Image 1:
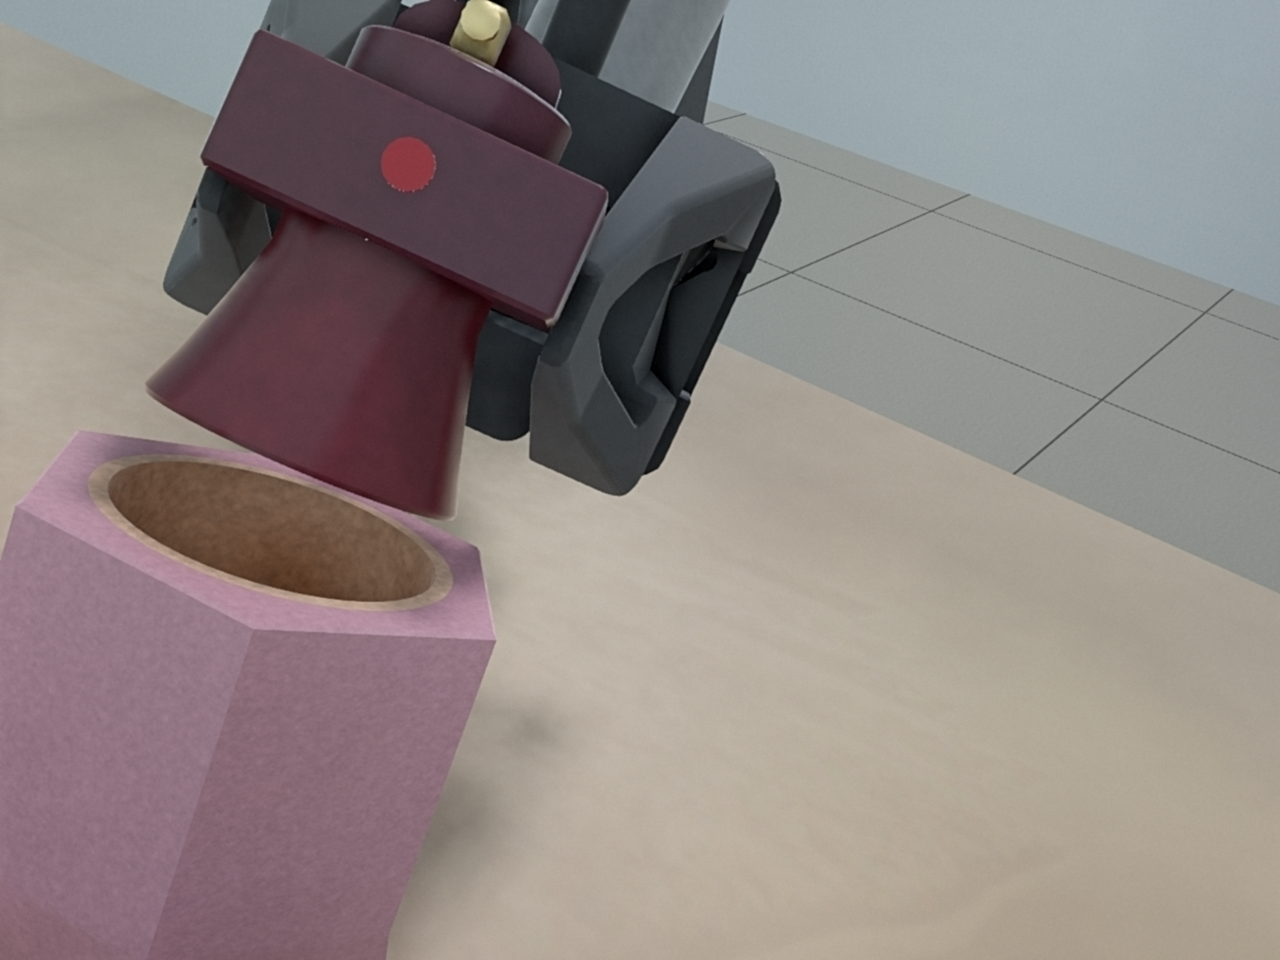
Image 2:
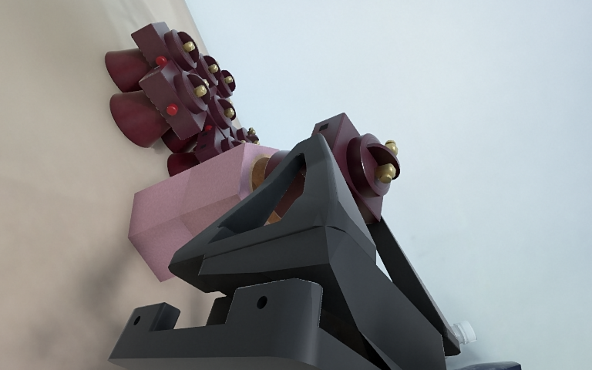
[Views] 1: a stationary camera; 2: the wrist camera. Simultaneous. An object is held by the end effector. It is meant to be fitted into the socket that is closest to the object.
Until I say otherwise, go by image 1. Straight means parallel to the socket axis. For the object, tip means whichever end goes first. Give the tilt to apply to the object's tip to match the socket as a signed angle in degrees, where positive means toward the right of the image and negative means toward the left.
+6°
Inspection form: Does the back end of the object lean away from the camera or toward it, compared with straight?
The back end leans 10° away from the camera.
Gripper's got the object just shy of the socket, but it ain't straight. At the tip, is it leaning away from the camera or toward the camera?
Toward
